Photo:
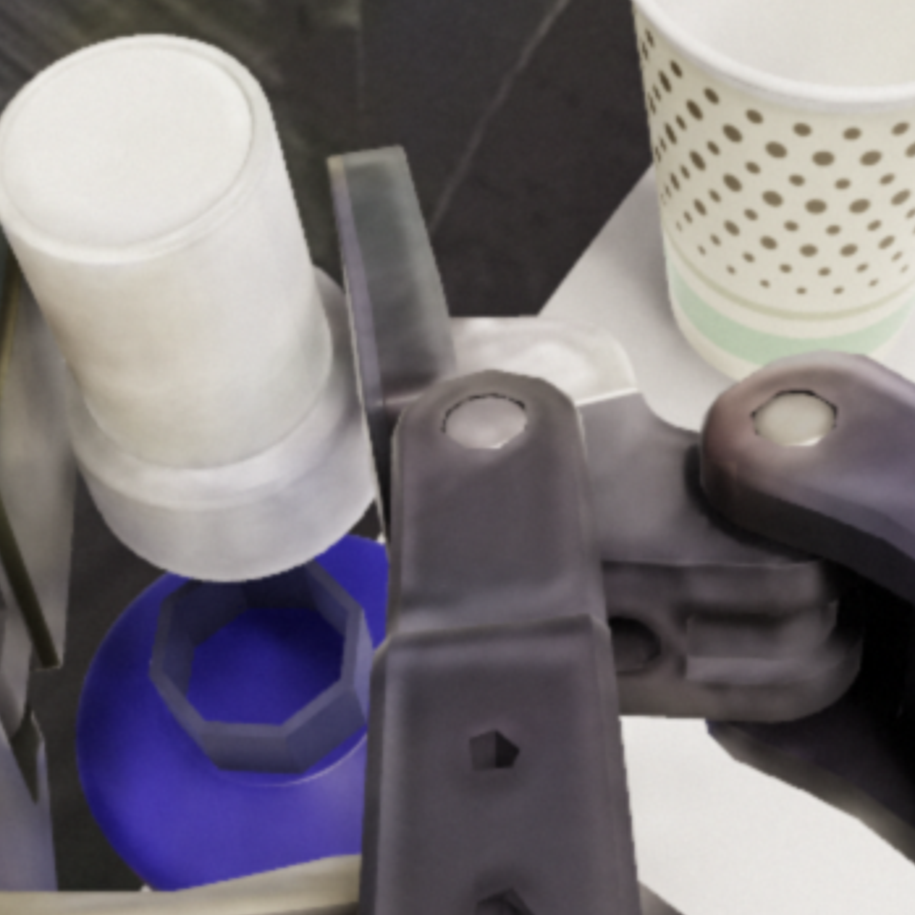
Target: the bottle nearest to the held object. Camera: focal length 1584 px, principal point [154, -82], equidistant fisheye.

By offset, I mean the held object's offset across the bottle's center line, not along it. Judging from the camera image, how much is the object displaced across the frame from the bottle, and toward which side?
5.4 mm toward the right

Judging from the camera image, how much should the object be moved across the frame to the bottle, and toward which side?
5.4 mm toward the left

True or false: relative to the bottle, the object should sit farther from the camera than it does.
False

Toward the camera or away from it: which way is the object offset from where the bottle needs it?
Away

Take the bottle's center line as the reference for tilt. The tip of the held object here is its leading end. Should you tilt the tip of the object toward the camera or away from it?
toward

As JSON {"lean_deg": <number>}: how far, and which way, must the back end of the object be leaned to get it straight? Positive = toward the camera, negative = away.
{"lean_deg": -3}

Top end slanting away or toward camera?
toward
